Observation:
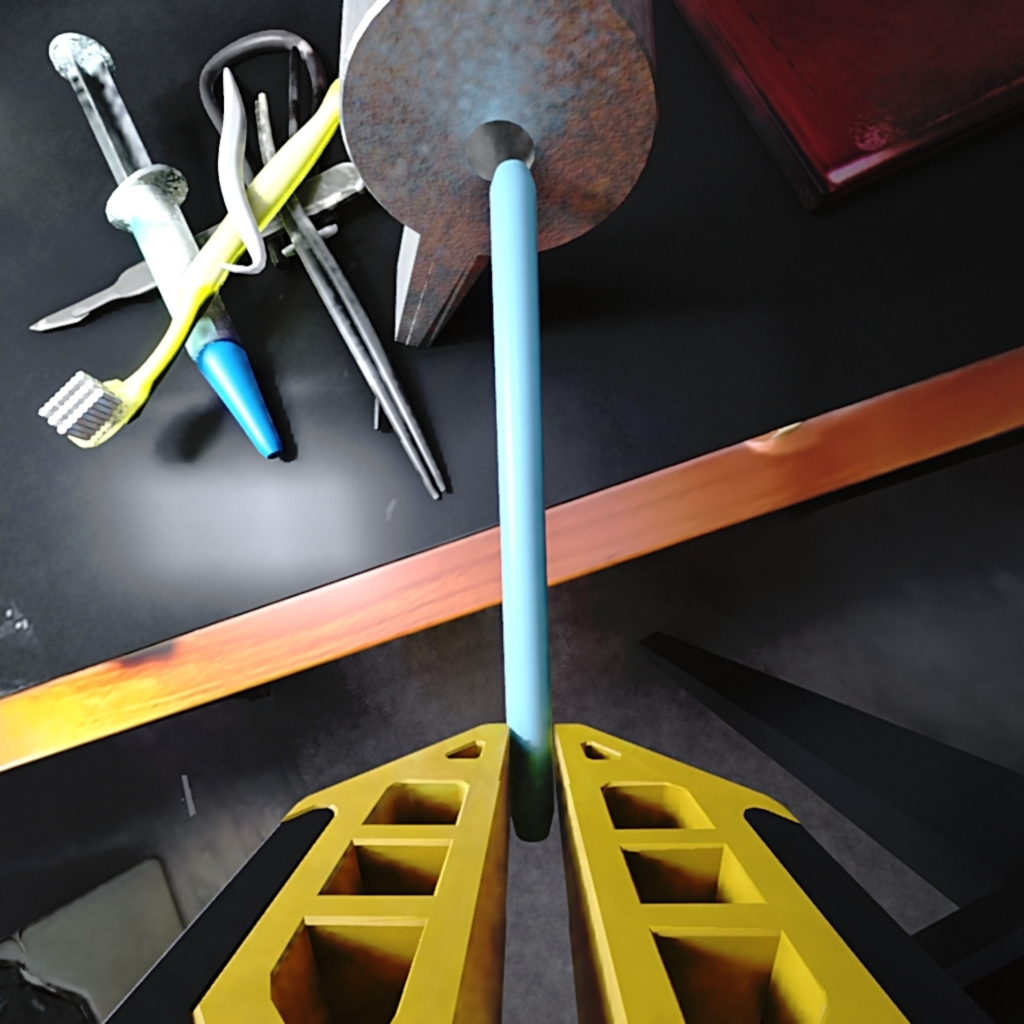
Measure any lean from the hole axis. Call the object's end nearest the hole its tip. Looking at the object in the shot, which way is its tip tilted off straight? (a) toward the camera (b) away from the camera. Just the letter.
a
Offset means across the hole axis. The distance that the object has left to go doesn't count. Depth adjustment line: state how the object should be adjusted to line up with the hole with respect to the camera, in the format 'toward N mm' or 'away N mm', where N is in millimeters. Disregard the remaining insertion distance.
toward 3 mm
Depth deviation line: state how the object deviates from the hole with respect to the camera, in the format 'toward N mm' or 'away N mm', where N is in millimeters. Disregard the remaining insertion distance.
away 3 mm
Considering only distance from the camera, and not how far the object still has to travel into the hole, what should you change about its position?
Move it closer to the camera
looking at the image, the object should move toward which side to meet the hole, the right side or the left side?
the left side
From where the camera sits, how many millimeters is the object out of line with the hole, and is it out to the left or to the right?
2 mm, to the right
